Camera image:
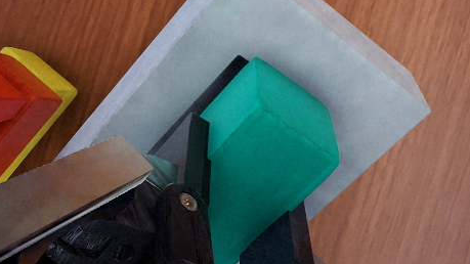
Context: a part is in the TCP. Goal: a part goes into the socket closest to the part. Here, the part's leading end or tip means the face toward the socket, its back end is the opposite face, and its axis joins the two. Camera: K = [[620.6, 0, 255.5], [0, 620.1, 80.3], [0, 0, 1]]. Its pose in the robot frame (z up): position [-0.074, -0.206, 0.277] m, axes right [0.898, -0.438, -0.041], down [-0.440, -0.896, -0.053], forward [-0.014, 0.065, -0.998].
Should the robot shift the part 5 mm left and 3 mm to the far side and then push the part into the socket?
Yes. It's already straight, so go ahead.
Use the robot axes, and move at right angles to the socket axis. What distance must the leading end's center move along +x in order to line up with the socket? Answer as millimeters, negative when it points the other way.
-6
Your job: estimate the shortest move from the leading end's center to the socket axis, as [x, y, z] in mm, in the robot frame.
[-5.6, 0.1, -1.0]
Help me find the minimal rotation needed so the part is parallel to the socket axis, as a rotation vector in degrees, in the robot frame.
[1, 0, 0]
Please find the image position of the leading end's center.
(229,147)
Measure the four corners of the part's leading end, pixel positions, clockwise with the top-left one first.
(254,52), (329,106), (208,228), (135,184)
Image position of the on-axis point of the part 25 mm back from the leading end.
(227,198)
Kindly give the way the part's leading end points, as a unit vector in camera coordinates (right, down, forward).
[-0.02, -0.47, 0.88]
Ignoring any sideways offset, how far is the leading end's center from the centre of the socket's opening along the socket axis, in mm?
1 mm
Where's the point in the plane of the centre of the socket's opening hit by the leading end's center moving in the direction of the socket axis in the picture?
(229,145)
